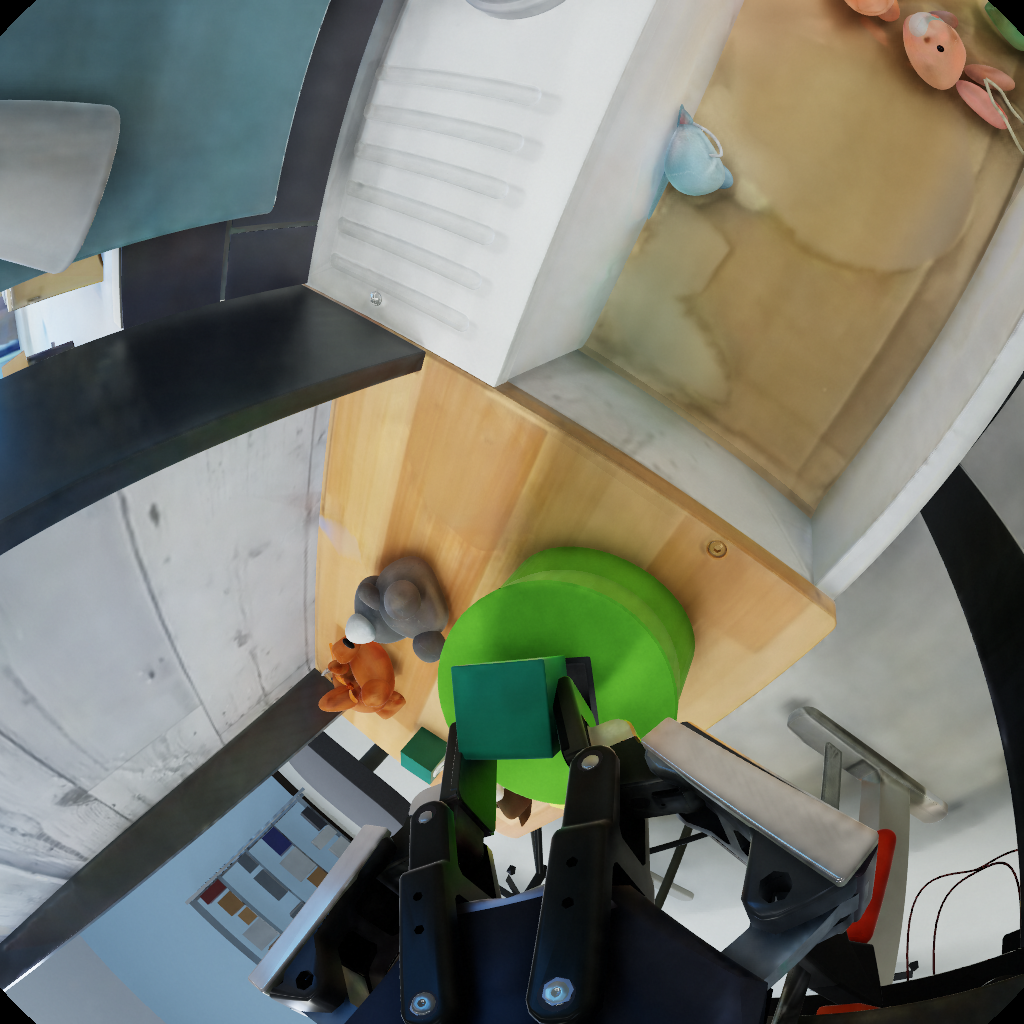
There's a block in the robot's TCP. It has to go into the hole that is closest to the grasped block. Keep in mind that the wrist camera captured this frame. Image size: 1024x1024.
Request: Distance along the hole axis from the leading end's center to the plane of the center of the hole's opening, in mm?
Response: 7.1 mm
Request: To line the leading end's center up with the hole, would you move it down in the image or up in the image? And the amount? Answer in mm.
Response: Down, 3.9 mm
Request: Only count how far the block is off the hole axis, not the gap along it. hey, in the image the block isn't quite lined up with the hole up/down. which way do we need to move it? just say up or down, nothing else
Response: down
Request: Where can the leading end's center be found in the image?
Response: (528, 700)
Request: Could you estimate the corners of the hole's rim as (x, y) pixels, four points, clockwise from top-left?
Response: (503, 666), (584, 662), (595, 740), (516, 740)
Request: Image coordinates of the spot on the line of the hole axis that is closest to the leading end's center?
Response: (543, 712)
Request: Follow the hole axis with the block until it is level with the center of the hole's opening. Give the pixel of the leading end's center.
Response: (534, 692)
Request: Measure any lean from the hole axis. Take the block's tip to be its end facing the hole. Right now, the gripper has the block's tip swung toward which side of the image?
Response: Left
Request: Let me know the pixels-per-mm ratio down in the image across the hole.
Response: 2.5
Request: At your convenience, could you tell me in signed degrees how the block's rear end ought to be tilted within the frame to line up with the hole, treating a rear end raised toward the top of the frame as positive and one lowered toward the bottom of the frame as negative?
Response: -17°
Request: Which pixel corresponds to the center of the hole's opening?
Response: (549, 704)
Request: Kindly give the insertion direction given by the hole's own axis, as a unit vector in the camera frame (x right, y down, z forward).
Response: [0.36, -0.04, 0.93]
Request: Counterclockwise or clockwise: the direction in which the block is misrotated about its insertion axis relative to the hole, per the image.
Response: counterclockwise
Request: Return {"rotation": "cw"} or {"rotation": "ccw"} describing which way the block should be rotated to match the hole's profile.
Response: {"rotation": "cw"}
